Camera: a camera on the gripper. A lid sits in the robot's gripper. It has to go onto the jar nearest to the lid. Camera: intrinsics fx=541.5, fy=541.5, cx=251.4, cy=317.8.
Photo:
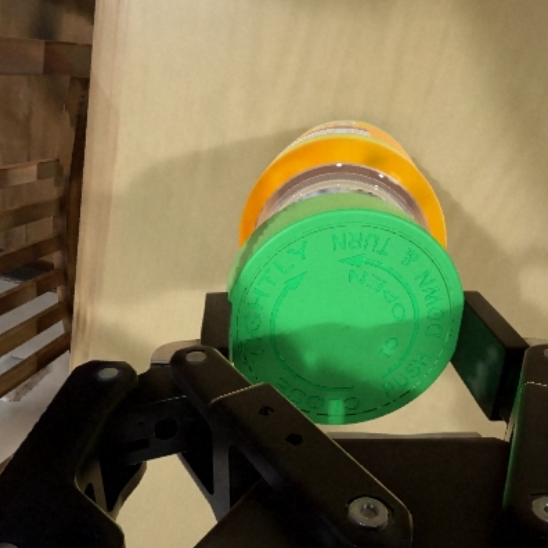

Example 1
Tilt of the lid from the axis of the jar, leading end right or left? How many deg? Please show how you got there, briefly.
Leading end at (334, 302)
10 mm back along its center line: (339, 315)
If it were straight, that would be at (333, 314)
The difference has a component of 6.6 px right
At about 3.33 px/mm, that's 6.6 / 3.33 = 2.0 mm
Its back end leans asin(2.0 / 10) = 12° that way, so its leading end points left
=> 12° left
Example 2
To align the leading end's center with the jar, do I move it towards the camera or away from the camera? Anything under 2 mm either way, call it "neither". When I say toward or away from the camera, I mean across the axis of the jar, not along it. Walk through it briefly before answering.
Leading end at (334, 302), jar at (337, 272)
Gap along the axis ≈ 30.1 mm
Pushed straight on, it lands at (337, 272)
Its miss has a component of 0.2 px away from the camera
Scale that way ≈ 2.57 px/mm
Offset = 0.2 / 2.57 = 0.1 mm
=> neither
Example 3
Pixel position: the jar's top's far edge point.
(329, 347)
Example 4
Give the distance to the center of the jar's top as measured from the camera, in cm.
20.4 cm
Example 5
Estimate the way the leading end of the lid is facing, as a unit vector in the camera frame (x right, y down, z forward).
[-0.02, -0.42, 0.91]
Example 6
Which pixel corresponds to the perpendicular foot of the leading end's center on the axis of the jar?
(334, 302)
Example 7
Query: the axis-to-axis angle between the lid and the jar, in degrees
11
